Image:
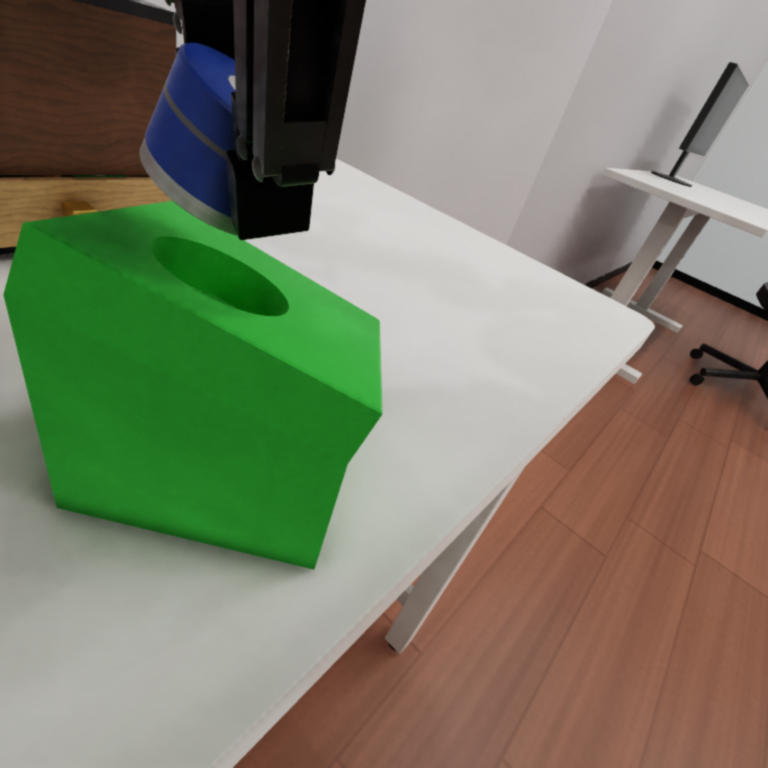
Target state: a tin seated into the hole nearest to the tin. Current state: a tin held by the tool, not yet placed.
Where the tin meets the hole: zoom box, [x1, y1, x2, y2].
[0, 60, 420, 480]
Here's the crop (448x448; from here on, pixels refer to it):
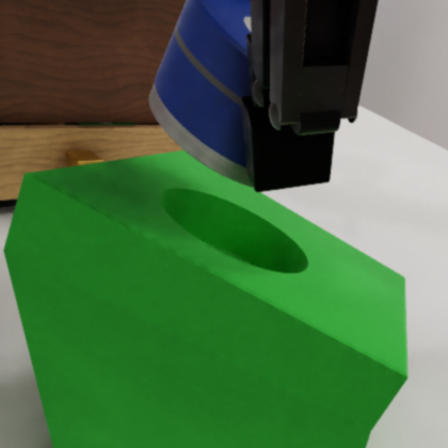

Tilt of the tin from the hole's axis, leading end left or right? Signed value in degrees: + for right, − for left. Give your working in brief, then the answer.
Leading end at [226, 138]
10 mm back along its center line: [244, 105]
If it were straight, that would be at [242, 101]
The difference has a component of 3.5 px right
At about 4.53 px/mm, that's 3.5 / 4.53 = 0.8 mm
Its back end leans asin(0.8 / 10) = 5° that way, so its leading end points left
Answer: -5

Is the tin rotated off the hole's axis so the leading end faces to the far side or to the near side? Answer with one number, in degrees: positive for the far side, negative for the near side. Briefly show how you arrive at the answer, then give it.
Leading end at [226, 138]
10 mm back along its center line: [244, 105]
If it were straight, that would be at [242, 101]
The difference has a component of 1.3 px to the near side
At about 0.53 px/mm, that's 1.3 / 0.53 = 2.5 mm
Its back end leans asin(2.5 / 10) = 14° that way, so its leading end points to the far side
Answer: 14

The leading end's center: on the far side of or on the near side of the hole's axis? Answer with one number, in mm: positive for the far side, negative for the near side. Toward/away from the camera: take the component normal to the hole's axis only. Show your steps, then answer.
Leading end at [226, 138], hole at [239, 230]
Gap along the axis ≈ 22.3 mm
Pushed straight in, it lands at [195, 213]
Its miss has a component of 4.4 px to the near side
Scale that way ≈ 1.16 px/mm
Offset = 4.4 / 1.16 = 3.8 mm
Answer: -3.8

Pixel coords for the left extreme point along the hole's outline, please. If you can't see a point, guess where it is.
[162, 192]

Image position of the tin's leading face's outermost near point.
[208, 168]

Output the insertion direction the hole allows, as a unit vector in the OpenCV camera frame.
[-0.52, 0.78, 0.35]

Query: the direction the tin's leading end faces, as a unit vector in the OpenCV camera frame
[-0.62, 0.59, 0.51]
